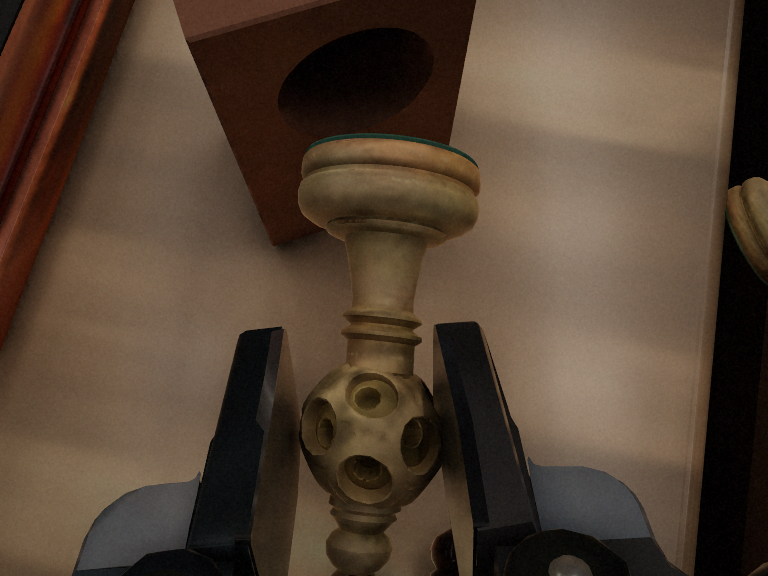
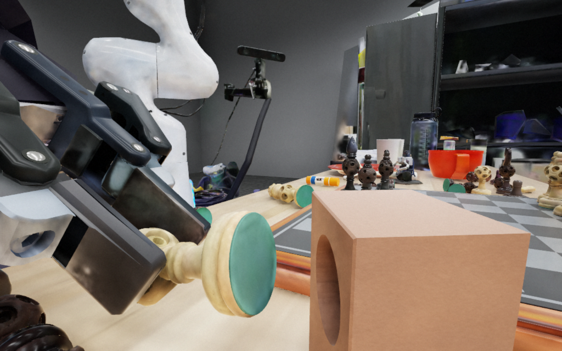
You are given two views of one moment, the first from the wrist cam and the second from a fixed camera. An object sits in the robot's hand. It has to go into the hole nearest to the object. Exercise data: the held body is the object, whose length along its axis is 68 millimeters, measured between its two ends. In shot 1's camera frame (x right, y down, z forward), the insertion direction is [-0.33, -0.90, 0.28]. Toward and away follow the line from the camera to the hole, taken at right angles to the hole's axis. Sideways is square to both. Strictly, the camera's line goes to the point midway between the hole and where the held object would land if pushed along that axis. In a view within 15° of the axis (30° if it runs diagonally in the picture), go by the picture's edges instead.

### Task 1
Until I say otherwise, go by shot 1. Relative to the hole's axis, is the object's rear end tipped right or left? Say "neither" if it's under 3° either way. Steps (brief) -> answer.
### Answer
Leading end at (391, 162)
50 mm back along its center line: (364, 491)
If it were straight, that would be at (513, 476)
The difference has a component of 149.2 px left
At about 7.05 px/mm, that's 149.2 / 7.05 = 21.2 mm
Its rear end leans asin(21.2 / 50) = 25° that way, so its leading end points right
=> left

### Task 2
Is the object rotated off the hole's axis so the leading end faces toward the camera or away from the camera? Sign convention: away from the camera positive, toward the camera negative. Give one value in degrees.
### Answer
-7

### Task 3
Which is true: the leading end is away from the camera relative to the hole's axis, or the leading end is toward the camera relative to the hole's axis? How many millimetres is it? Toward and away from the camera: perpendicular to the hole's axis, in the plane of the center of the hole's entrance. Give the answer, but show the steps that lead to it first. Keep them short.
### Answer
Shot 1: leading end at (391, 162), hole at (356, 87)
Shot 2: leading end at (258, 261), hole at (325, 285)
Let g be the gap along the axis, d the offset away from shot 1's camera, and s the offset to the right in shot 1
s ≈ 1.0 mm
In shot 1 it looks 12.4 mm out along the axis: 0.85 g + 0.53 d = 12.4
In shot 2 it looks -7.1 mm across the axis (down is positive): 0.93 d + 0.38 s = -7.1
Solving: g = 19.6 mm, d = -8.0 mm
=> 8.0 mm toward
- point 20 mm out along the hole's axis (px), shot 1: (394, 186)
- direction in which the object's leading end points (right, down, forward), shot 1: [0.08, -0.99, 0.12]
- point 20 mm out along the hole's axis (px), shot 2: (257, 288)
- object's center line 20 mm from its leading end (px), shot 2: (201, 261)
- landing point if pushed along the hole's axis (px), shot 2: (326, 259)
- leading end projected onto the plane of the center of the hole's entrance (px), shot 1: (352, 60)

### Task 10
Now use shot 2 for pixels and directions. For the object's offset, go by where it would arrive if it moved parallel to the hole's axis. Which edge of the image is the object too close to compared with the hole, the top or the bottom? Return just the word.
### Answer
top

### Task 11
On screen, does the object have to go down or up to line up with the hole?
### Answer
Down

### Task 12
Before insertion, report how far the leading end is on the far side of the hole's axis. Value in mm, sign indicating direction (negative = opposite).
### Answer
-3.7

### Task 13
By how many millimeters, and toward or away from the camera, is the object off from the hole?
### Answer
3.7 mm toward the camera.
